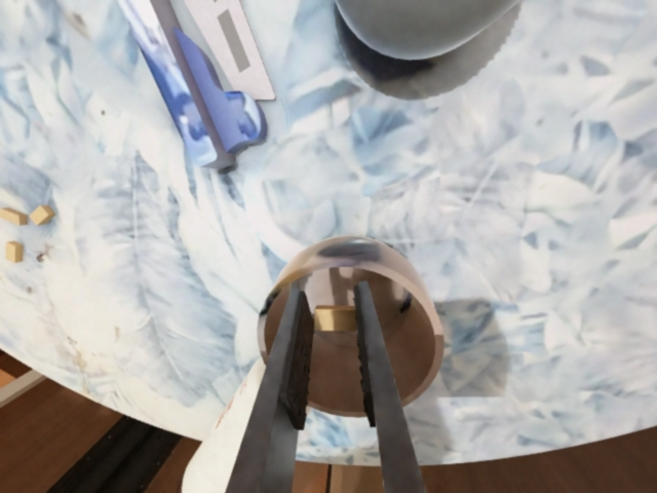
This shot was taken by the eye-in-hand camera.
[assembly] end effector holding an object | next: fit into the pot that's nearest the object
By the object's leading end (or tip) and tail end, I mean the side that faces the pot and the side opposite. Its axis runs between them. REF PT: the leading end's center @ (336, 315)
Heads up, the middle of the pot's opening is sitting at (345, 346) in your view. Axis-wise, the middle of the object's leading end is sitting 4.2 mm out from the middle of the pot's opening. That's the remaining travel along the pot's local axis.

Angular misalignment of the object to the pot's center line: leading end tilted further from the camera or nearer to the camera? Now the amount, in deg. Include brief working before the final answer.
If it were straight, the object would be seen about 33° from end-on
It's seen about 22° from end-on
Its tail end leans 33 - 22 = 11° nearer to the camera, so its leading end points further from the camera
So: 11° further
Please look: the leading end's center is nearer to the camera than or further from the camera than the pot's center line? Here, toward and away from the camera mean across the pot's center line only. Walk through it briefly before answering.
Leading end at (336, 315), pot at (345, 346)
Gap along the axis ≈ 4.2 mm
Pushed straight in, it lands at (336, 310)
Its miss has a component of 34.1 px nearer to the camera
Scale that way ≈ 1.65 px/mm
Offset = 34.1 / 1.65 = 20.7 mm
So: nearer
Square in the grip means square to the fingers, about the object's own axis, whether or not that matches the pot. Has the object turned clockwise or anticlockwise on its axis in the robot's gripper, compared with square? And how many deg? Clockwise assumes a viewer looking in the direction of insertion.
7° clockwise
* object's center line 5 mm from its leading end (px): (335, 319)
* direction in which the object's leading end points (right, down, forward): [0.10, -0.08, 0.99]
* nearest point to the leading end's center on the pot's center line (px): (345, 352)
